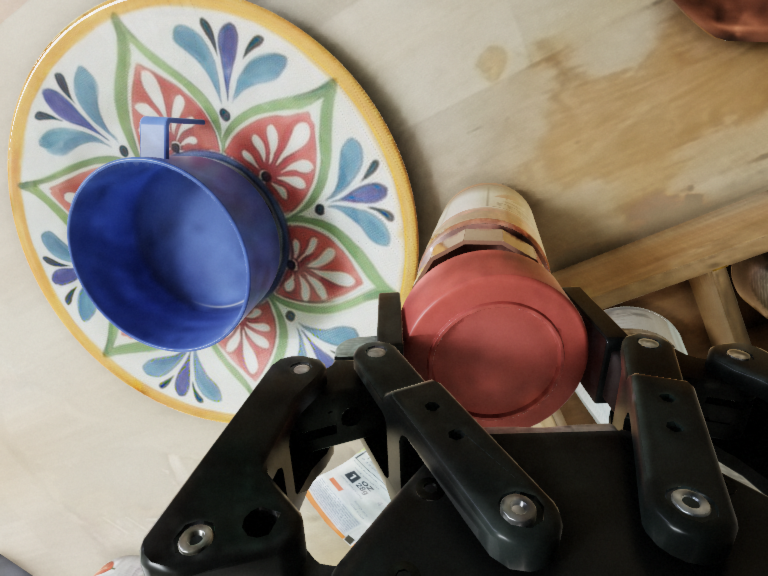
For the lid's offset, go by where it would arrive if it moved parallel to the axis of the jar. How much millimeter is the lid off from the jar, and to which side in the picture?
0.9 mm to the right
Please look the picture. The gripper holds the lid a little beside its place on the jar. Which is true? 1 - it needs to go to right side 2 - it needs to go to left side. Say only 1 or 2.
2
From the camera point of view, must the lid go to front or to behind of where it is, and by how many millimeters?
To front, 3.1 mm
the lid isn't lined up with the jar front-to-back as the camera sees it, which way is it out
back, away from the camera
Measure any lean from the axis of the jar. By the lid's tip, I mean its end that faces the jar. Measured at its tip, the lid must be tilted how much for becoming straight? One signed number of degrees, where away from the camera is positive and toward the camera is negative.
+3°
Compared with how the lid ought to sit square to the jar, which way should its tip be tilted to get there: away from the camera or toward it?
Away from the camera
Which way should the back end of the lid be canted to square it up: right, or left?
It should be canted left.
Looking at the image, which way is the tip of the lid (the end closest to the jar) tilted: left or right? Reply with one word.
left
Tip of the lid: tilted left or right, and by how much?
Left by 11°
